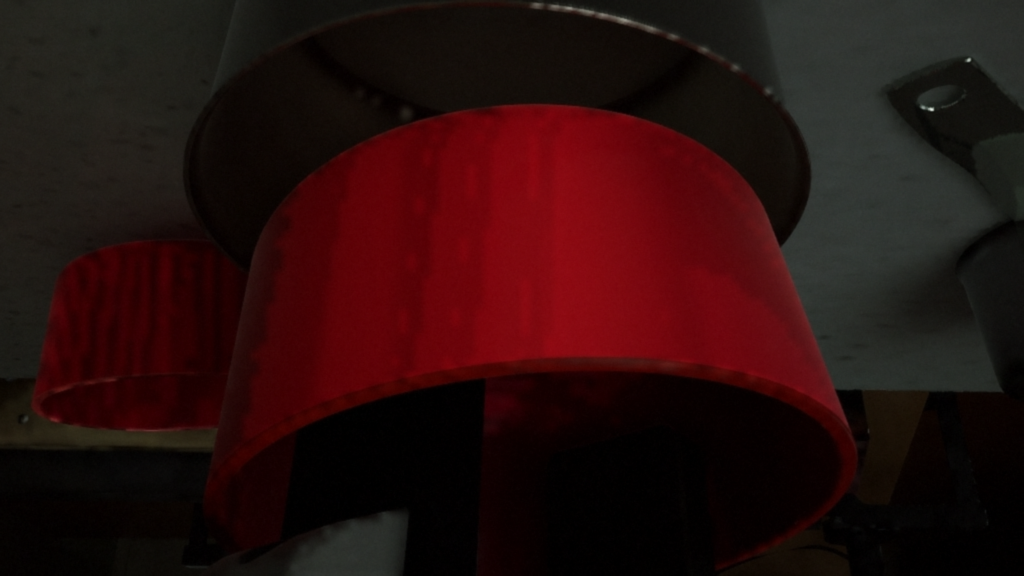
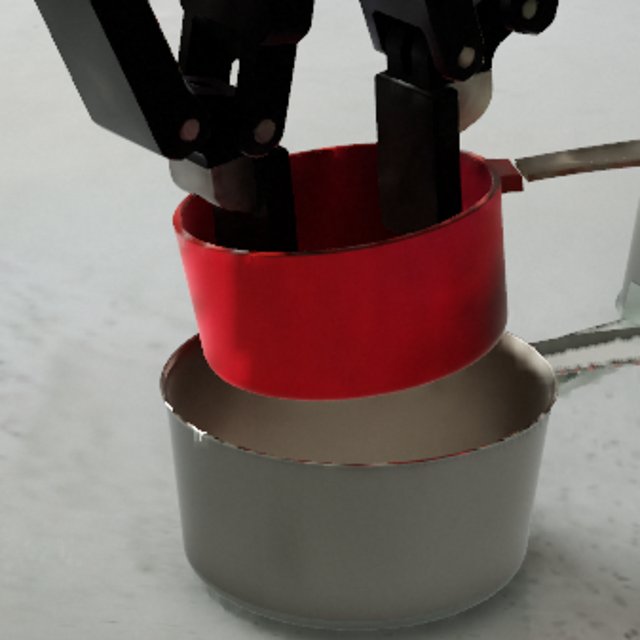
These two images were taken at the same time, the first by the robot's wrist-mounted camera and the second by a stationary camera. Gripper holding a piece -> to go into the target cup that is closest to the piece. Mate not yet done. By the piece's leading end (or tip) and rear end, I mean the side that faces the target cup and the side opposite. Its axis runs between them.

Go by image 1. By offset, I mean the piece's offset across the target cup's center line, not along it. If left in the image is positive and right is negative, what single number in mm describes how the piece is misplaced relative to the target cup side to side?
-1.0 mm
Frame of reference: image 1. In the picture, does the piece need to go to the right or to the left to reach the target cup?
It needs to go to the left.
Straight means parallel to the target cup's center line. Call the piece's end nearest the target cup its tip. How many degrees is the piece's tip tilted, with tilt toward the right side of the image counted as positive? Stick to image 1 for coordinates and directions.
-4°
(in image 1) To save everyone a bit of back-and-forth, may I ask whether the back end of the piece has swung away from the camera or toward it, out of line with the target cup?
Toward
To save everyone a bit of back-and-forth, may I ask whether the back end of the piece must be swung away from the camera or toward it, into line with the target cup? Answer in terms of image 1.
Away
